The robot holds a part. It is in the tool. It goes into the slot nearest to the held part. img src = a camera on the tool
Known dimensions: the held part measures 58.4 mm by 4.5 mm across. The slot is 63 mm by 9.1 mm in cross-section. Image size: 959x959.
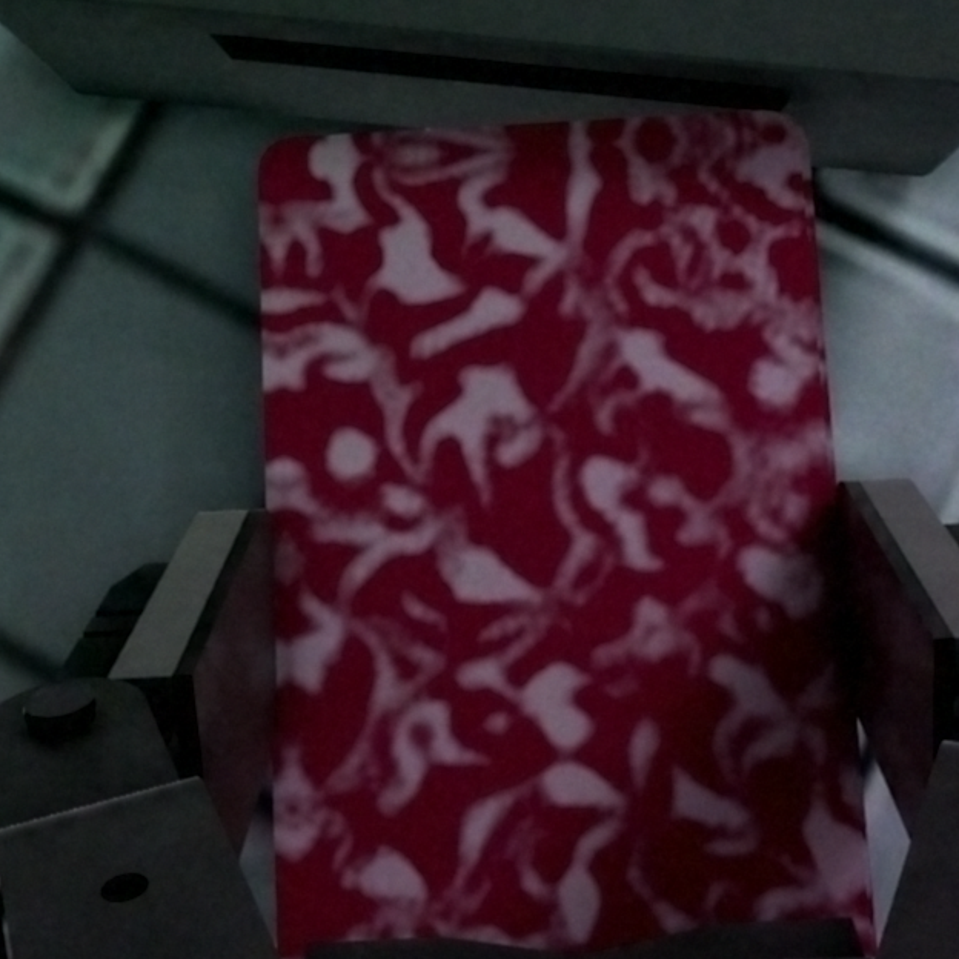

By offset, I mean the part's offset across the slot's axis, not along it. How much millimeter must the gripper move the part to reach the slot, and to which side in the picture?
4.0 mm to the left
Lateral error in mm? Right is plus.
4.0 mm
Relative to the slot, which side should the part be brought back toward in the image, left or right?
Left
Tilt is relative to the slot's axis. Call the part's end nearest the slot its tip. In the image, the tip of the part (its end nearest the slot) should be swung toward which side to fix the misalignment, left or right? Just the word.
right
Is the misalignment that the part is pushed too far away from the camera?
No
